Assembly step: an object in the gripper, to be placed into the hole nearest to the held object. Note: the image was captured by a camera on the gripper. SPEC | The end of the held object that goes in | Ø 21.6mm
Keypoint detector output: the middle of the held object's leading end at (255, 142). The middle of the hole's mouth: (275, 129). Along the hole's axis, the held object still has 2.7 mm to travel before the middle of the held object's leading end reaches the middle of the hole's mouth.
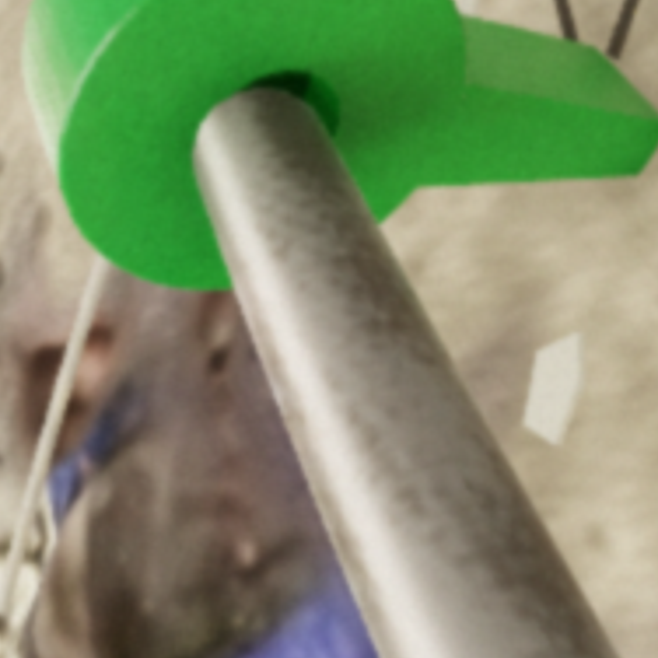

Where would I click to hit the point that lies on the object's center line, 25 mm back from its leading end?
(297, 234)
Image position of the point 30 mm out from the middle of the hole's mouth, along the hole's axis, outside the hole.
(349, 251)
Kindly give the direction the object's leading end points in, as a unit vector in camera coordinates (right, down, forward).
[-0.37, -0.59, 0.72]
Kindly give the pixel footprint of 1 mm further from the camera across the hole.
4.5
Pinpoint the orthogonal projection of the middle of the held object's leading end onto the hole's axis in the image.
(281, 139)
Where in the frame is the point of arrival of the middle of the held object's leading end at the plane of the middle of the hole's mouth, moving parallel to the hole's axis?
(249, 132)
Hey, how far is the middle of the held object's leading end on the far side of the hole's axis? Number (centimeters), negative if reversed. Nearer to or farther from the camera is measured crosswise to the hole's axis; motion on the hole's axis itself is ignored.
-0.24
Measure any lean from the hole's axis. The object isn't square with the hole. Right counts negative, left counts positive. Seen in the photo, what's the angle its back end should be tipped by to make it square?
-3.4°
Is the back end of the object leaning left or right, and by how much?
Left, 3.4°
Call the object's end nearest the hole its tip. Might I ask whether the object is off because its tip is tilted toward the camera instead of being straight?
No
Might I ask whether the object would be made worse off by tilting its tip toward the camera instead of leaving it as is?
No
